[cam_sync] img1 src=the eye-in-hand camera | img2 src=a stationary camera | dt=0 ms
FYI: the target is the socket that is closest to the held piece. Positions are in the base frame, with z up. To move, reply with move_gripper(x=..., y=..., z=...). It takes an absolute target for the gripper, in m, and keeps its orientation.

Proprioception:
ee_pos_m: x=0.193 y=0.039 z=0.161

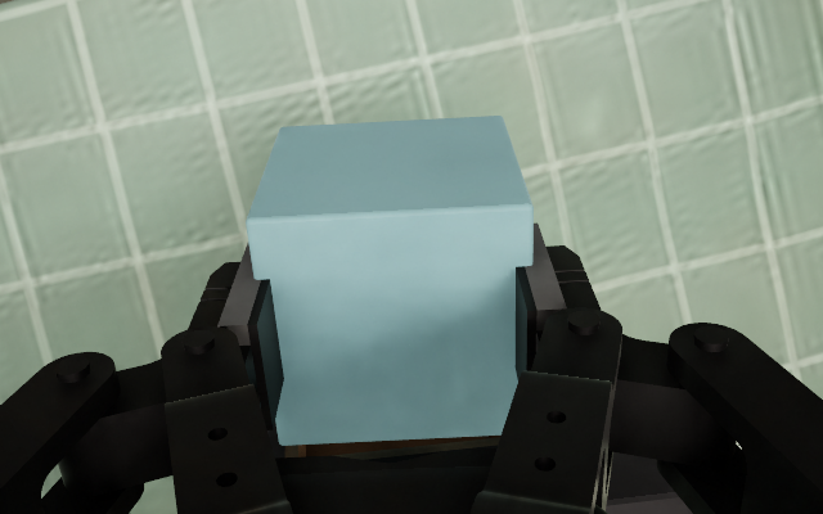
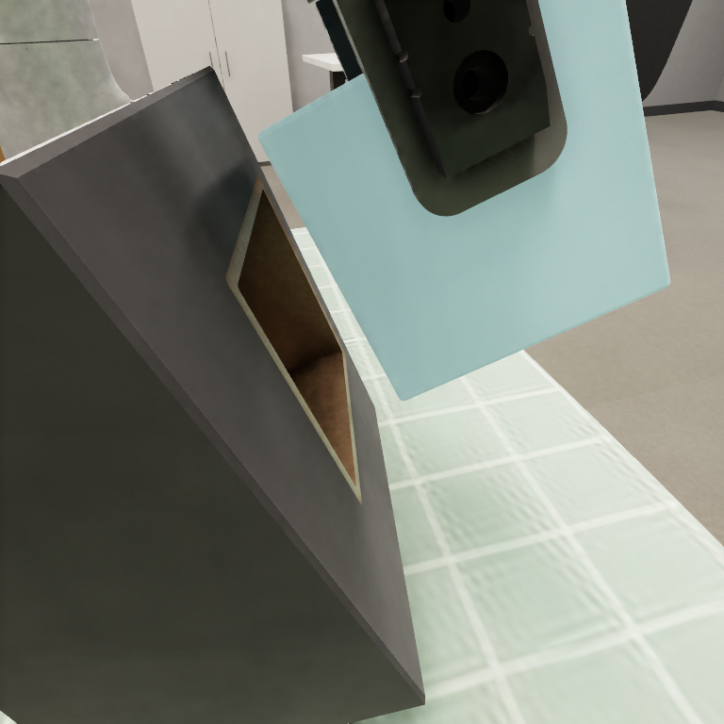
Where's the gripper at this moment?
x=0.193 y=0.039 z=0.161
